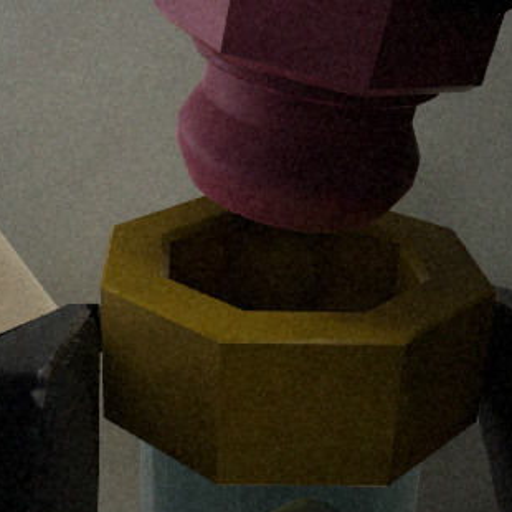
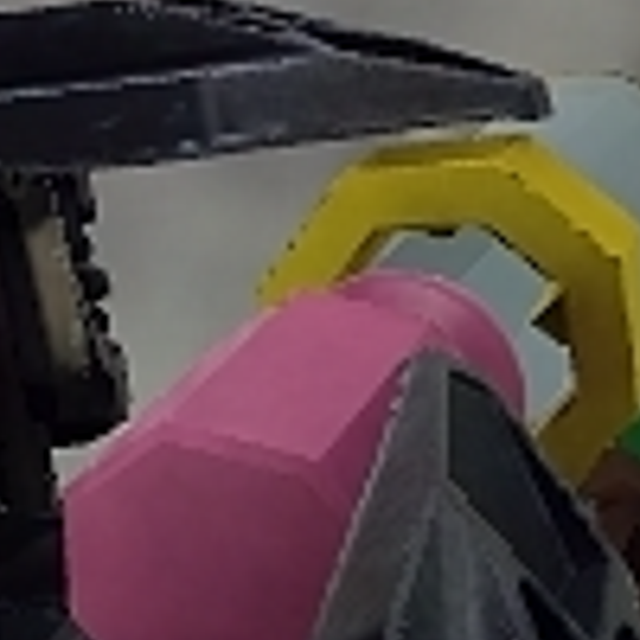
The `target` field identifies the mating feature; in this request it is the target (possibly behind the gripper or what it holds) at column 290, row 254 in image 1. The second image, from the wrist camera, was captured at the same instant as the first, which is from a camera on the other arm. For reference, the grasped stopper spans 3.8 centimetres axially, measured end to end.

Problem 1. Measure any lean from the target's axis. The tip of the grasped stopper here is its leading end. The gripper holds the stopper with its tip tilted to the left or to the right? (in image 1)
The tip is tilted to the left.
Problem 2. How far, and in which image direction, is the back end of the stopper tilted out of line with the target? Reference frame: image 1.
9° to the right
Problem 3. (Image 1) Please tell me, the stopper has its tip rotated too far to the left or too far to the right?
Too far to the left.
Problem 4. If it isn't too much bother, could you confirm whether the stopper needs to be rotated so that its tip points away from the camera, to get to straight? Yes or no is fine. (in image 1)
No
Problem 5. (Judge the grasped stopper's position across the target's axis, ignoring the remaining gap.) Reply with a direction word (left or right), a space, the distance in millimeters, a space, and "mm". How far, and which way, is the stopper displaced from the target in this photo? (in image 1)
left 0.7 mm
